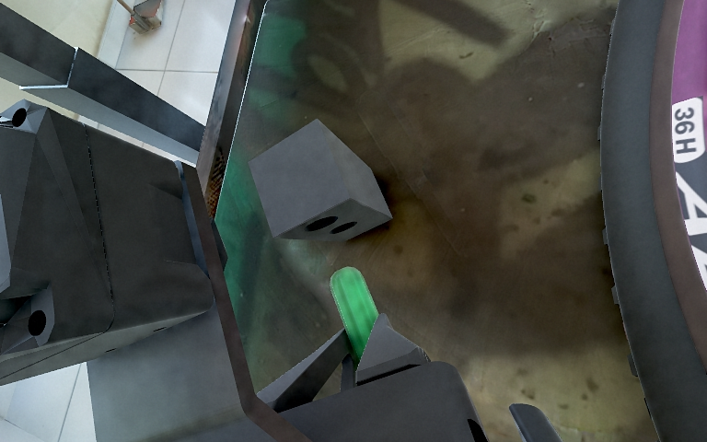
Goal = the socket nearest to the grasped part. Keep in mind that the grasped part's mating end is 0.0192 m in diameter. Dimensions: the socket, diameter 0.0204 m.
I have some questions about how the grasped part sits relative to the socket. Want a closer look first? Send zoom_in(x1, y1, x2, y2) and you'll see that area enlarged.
zoom_in(260, 180, 430, 350)
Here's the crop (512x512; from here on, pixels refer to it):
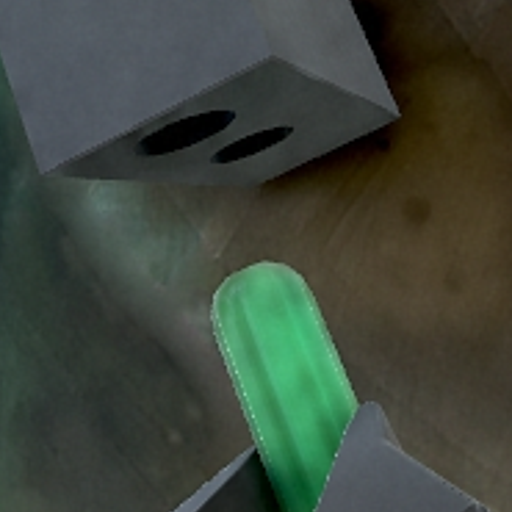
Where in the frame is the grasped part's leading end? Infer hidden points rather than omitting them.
(246, 268)
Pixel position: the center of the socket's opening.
(185, 133)
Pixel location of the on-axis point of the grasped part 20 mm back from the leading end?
(286, 370)
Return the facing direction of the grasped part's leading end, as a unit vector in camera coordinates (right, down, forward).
[-0.38, -0.89, 0.25]
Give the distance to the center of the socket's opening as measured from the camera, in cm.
15.7 cm
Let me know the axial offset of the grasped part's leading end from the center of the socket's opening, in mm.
27
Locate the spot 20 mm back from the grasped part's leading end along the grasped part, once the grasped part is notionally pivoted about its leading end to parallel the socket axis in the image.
(285, 370)
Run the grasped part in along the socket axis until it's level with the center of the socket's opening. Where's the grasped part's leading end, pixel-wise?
(196, 137)
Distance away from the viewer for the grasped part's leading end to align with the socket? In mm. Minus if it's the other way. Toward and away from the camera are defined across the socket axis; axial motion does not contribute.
-6
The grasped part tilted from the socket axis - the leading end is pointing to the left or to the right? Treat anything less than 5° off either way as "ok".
ok
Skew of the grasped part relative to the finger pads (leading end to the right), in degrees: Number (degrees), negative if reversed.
-1
